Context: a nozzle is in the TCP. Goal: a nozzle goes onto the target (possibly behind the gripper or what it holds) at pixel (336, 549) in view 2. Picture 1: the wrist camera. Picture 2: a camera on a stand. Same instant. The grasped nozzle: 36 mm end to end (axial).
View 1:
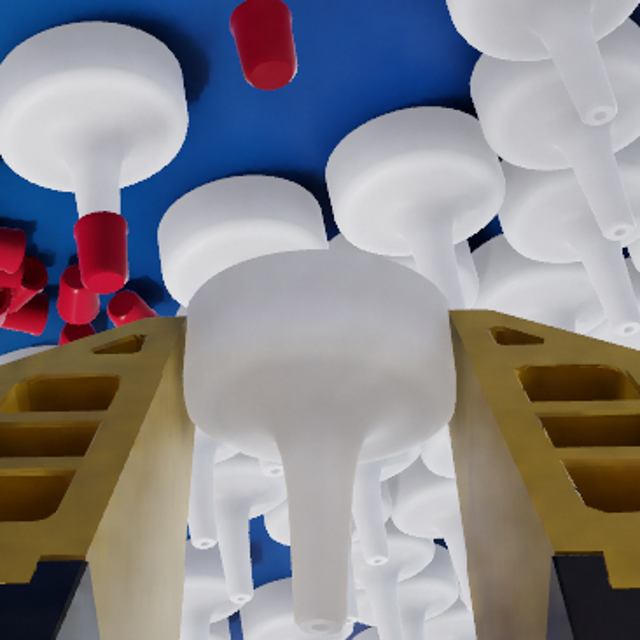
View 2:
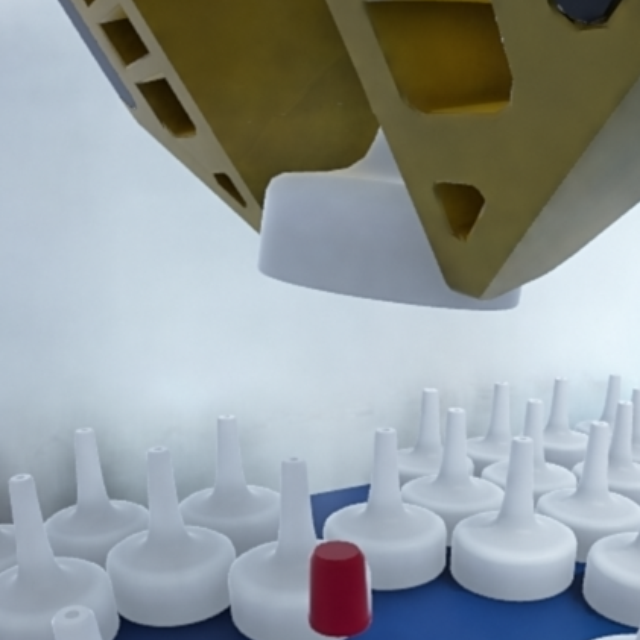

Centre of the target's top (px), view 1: [271, 75]
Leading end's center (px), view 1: [318, 323]
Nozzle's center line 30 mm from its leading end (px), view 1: [320, 570]
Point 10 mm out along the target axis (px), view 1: [283, 134]
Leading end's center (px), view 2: [388, 281]
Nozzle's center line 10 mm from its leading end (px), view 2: [401, 201]
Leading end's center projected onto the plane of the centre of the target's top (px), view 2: [383, 532]
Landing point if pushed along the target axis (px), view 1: [276, 114]
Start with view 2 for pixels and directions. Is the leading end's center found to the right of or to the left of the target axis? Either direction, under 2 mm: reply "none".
Right
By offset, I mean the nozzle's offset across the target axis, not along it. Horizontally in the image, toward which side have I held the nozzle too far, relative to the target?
The right.
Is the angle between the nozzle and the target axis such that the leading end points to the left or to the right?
Left
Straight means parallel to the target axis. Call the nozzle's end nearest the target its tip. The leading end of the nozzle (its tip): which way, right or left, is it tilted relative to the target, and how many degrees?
Left, 6°
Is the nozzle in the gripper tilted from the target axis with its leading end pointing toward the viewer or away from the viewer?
Away
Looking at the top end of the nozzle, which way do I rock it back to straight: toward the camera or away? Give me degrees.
Away from the camera, 7°
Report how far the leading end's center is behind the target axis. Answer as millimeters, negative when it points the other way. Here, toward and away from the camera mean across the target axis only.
5.3
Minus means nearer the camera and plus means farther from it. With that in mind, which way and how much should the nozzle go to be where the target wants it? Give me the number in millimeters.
-5.3 mm
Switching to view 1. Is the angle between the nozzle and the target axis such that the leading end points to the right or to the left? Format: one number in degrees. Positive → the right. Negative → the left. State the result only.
10
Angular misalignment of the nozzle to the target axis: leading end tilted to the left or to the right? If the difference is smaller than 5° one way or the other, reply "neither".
Right
